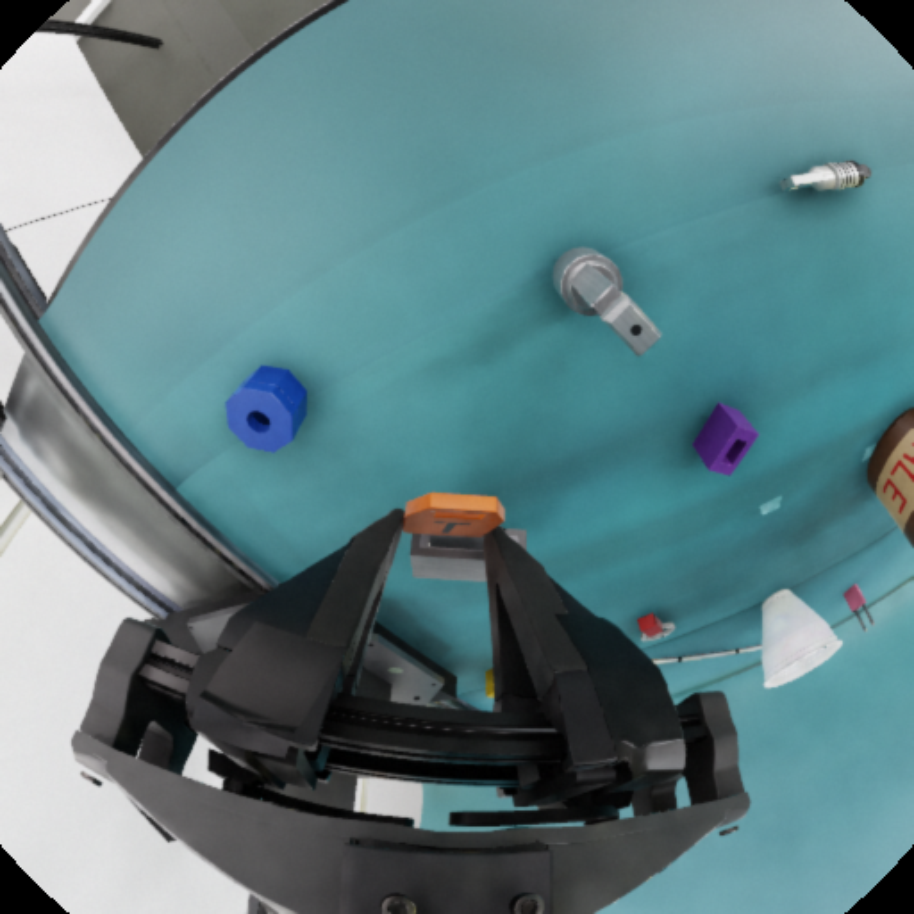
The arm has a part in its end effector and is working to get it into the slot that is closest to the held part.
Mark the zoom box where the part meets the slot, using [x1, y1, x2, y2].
[330, 410, 540, 620]
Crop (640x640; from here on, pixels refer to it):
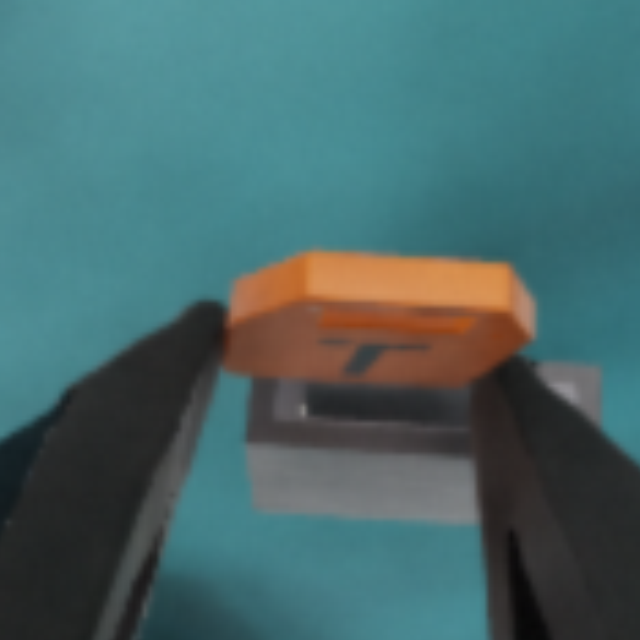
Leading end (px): (344, 364)
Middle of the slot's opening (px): (427, 403)
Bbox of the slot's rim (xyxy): [302, 373, 549, 430]
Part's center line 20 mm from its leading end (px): (366, 336)
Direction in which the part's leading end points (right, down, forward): [-0.15, 0.32, 0.93]
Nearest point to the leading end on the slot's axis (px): (431, 393)
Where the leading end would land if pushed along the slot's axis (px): (343, 375)
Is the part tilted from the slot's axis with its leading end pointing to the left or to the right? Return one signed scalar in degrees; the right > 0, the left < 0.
-6
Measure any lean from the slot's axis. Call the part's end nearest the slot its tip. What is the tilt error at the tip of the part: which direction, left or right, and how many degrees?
Left, 6°
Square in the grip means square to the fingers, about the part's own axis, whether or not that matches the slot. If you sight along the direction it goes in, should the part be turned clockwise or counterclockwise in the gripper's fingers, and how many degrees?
Clockwise, 6 degrees
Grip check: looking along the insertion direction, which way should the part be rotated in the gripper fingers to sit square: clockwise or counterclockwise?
Clockwise
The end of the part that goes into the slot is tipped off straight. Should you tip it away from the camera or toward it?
toward
